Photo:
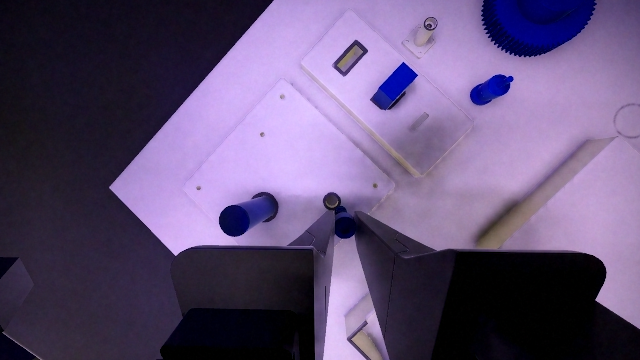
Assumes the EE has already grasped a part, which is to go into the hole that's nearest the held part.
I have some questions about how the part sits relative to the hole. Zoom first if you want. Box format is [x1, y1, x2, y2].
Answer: [300, 160, 400, 260]
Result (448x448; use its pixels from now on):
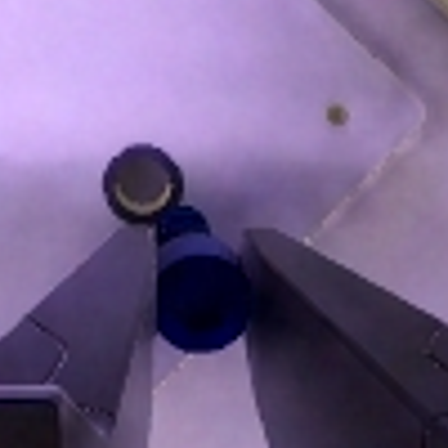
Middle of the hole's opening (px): (142, 185)
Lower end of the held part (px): (181, 229)
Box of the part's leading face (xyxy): [154, 204, 208, 255]
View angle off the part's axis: 19°
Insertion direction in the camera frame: [0.06, -0.02, 1.00]
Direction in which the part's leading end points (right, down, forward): [0.02, -0.15, 0.99]
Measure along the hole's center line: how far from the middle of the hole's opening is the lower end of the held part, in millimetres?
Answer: Unclear when looking along the axis: about 0 to 8 mm. A side view would settle it.
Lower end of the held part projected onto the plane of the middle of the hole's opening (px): (181, 228)
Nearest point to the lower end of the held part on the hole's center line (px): (142, 187)
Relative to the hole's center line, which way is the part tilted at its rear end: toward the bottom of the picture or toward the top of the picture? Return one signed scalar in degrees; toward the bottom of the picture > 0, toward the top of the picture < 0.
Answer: 8
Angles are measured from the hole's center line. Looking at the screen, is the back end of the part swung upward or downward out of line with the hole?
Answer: downward
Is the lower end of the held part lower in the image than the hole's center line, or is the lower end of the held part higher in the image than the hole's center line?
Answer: Lower
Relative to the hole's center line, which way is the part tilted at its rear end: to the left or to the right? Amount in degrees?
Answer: Right, 2°
